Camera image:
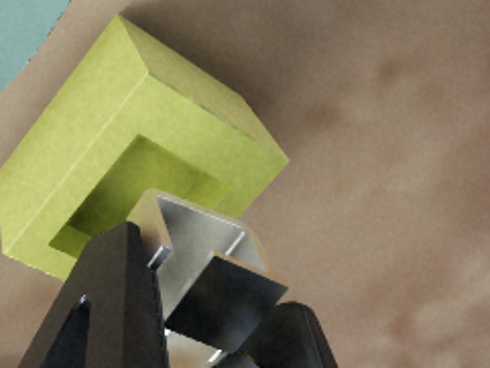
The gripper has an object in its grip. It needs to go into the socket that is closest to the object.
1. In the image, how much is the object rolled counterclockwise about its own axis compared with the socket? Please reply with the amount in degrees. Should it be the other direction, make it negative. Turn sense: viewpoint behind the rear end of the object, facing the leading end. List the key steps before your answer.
Across its leading end, its midline runs from (104, 245) to (205, 280)
Matched to the socket, that would run from (108, 239) to (200, 285)
So it's rolled about 8° counterclockwise
So: 8

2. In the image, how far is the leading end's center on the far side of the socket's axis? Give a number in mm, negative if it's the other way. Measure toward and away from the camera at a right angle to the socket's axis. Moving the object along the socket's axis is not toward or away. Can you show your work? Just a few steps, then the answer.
Leading end at (156, 263), socket at (140, 216)
Gap along the axis ≈ 16.5 mm
Pushed straight in, it lands at (138, 214)
Its miss has a component of 2.0 px to the near side
Scale that way ≈ 3.58 px/mm
Offset = 2.0 / 3.58 = 0.6 mm
So: -0.6

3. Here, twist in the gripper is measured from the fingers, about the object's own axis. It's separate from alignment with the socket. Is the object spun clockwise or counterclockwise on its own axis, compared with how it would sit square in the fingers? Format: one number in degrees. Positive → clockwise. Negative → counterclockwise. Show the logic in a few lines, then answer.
Across its leading end, its midline runs from (104, 245) to (205, 280)
Square in the fingers, that would run from (108, 240) to (201, 285)
So it's rolled about 7° counterclockwise
So: -7
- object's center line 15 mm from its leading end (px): (173, 318)
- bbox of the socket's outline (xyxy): [47, 132, 232, 289]
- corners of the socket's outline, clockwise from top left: (138, 132), (232, 187), (141, 289), (47, 245)
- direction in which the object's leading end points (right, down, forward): [-0.14, -0.52, 0.84]
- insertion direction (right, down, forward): [-0.18, -0.50, 0.85]
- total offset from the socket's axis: 0.6 mm
